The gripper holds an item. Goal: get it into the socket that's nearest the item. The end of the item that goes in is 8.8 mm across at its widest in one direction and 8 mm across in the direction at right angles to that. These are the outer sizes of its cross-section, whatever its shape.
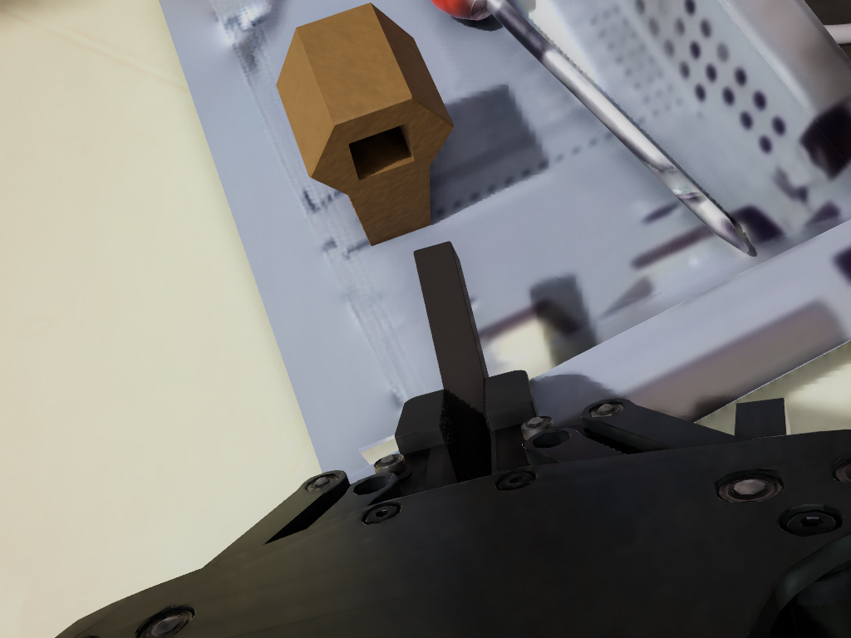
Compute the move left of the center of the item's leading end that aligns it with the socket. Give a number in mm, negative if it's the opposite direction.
2.3
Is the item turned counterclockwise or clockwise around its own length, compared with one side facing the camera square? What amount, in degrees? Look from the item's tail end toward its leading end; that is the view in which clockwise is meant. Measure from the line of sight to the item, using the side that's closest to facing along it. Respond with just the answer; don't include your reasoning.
counterclockwise, 8°
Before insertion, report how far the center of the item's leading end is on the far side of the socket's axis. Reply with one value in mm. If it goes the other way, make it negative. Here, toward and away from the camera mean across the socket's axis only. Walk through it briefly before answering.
Leading end at (436, 254), socket at (382, 152)
Gap along the axis ≈ 28.7 mm
Pushed straight in, it lands at (390, 143)
Its miss has a component of 6.0 px to the near side
Scale that way ≈ 2.73 px/mm
Offset = 6.0 / 2.73 = 2.2 mm
So: -2.2
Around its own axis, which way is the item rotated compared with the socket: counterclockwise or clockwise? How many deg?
counterclockwise, 10°
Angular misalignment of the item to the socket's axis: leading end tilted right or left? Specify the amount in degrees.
right, 9°
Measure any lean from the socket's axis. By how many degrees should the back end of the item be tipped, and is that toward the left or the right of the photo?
9°, toward the right.
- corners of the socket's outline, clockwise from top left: (348, 143), (408, 122), (414, 161), (358, 180)
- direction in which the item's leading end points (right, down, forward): [-0.19, -0.90, 0.39]
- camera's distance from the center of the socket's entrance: 17.3 cm
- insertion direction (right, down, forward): [-0.34, -0.86, 0.38]
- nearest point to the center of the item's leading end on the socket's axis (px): (428, 263)
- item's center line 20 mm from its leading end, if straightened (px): (473, 342)
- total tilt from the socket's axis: 9°
